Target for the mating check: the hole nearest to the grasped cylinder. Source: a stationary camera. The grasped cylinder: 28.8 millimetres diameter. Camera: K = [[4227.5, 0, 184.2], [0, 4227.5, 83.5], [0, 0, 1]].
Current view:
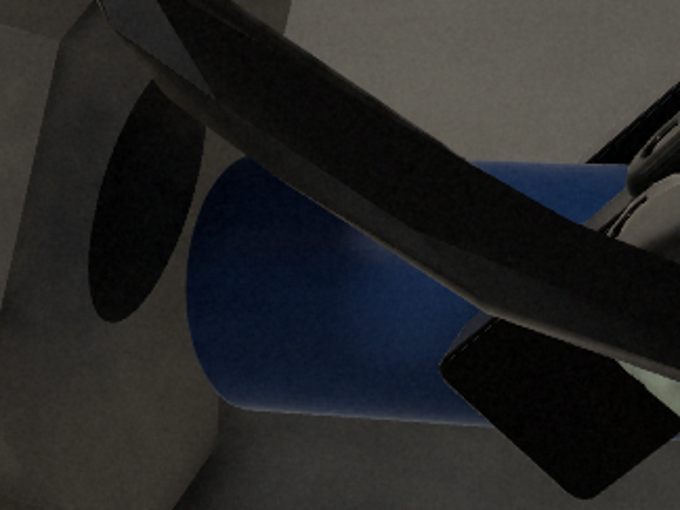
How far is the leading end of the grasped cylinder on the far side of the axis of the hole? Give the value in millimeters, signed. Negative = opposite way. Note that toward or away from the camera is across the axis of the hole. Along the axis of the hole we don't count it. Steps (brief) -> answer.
Leading end at (248, 280), hole at (148, 191)
Gap along the axis ≈ 13.4 mm
Pushed straight in, it lands at (140, 247)
Its miss has a component of 8.3 px to the far side
Scale that way ≈ 2.96 px/mm
Offset = 8.3 / 2.96 = 2.8 mm
Answer: 2.8
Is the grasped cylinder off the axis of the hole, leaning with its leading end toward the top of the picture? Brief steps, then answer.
Leading end at (248, 280)
20 mm back along its center line: (405, 288)
If it were straight, that would be at (413, 331)
The difference has a component of 38.4 px toward the top of the picture
At about 9.1 px/mm, that's 38.4 / 9.1 = 4.2 mm
Its rear end leans asin(4.2 / 20) = 12° that way, so its leading end points toward the bottom of the picture
Answer: no
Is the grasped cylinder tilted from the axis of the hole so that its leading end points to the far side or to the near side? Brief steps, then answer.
If it were straight, the grasped cylinder would be seen about 72° from end-on
It's seen about 59° from end-on
Its rear end leans 72 - 59 = 13° to the near side, so its leading end points to the far side
Answer: far side
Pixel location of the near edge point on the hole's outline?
(103, 176)
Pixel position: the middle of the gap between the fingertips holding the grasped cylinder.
(579, 335)
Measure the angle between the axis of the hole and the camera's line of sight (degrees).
70°
